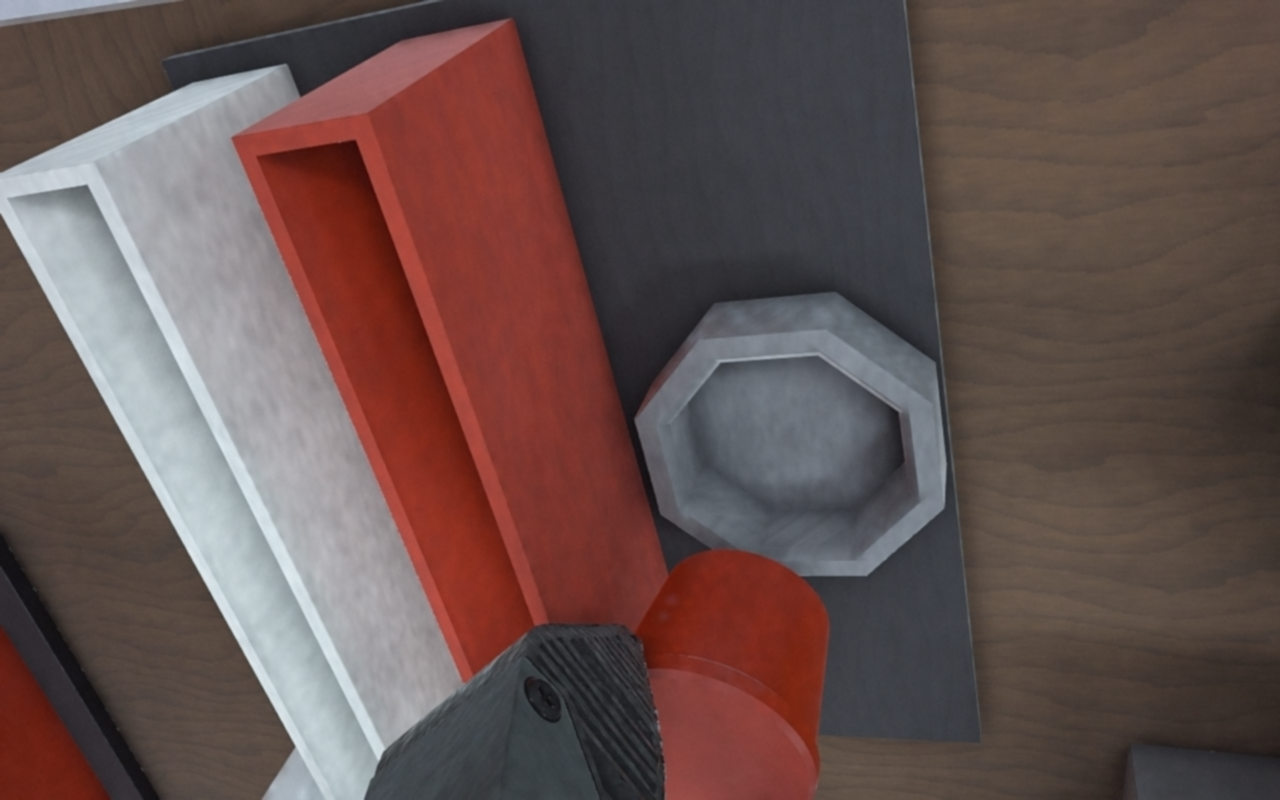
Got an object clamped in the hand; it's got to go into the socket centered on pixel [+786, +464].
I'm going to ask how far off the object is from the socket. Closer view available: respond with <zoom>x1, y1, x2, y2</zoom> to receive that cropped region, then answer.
<zoom>440, 110, 1130, 800</zoom>
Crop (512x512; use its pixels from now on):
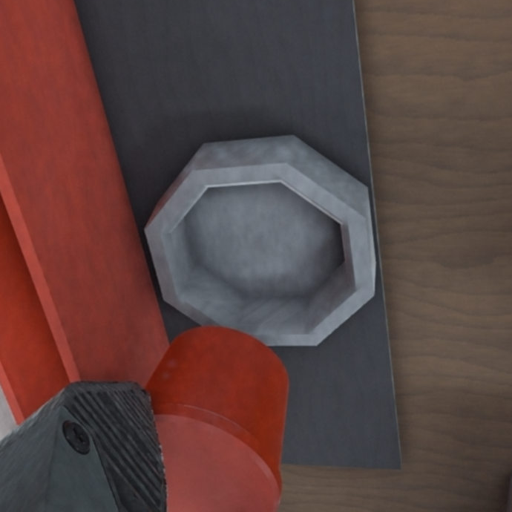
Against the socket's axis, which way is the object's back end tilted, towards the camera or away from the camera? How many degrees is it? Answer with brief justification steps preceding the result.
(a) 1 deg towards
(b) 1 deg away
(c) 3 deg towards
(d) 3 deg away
If it were straight, the object would be seen about 45° from end-on
It's seen about 48° from end-on
Its back end leans 48 - 45 = 3° away from the camera, so its leading end points towards the camera
Answer: d
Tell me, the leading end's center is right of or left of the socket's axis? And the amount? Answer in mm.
left, 0.4 mm
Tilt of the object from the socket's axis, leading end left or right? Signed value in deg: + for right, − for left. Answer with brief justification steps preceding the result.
Leading end at [226, 372]
30 mm back along its center line: [194, 467]
If it were straight, that would be at [202, 464]
The difference has a component of 7.2 px left
At about 4.48 px/mm, that's 7.2 / 4.48 = 1.6 mm
Its back end leans asin(1.6 / 30) = 3° that way, so its leading end points right
Answer: 3
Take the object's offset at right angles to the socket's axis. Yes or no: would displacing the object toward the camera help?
Yes
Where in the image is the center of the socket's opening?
[257, 262]
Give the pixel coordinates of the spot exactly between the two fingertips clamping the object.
[186, 449]
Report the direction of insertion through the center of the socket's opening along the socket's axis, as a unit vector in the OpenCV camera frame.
[0.26, -0.53, 0.81]
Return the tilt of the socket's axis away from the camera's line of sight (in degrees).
36 deg
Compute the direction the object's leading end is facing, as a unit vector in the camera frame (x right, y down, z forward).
[0.32, -0.56, 0.77]
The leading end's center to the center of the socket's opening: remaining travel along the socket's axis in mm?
11.3 mm
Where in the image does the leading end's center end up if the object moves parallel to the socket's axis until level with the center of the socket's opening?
[234, 343]
